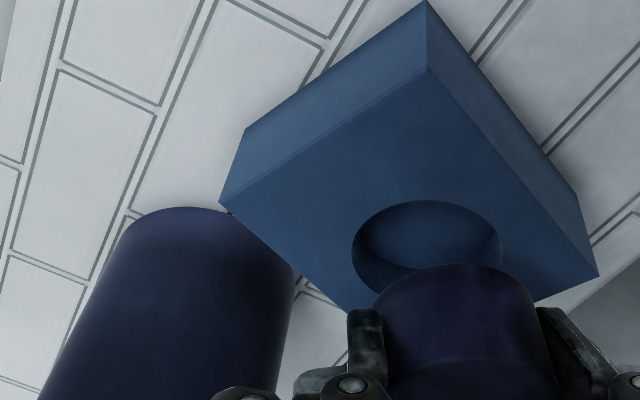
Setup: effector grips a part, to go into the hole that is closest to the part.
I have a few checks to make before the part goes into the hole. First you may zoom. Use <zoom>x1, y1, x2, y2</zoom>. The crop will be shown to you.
<zoom>250, 60, 590, 400</zoom>
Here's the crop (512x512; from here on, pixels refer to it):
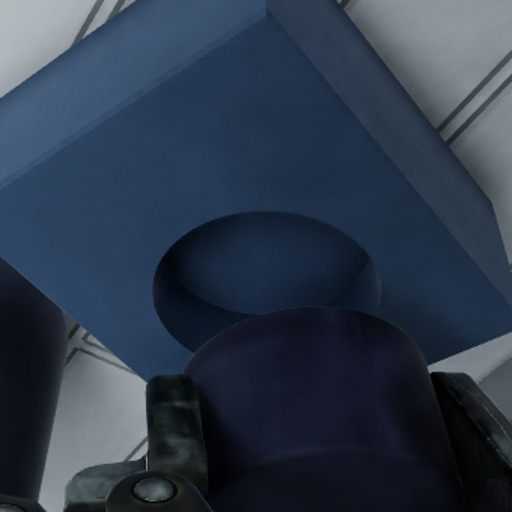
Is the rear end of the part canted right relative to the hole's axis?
yes
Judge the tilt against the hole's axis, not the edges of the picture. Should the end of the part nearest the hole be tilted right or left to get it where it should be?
right
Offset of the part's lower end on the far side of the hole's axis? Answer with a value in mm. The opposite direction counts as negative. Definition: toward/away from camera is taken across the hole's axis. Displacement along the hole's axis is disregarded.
-0.9
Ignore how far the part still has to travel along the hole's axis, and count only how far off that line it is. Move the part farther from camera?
Yes
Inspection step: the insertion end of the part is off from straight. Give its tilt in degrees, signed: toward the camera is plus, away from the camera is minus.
3°
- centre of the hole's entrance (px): (264, 297)
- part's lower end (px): (300, 385)
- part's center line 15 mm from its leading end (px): (313, 460)
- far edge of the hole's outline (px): (267, 372)
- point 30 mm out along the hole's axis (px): (265, 423)
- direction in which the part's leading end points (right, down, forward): [0.01, -0.67, 0.74]
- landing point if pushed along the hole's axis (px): (296, 293)
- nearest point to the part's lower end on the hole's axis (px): (265, 388)
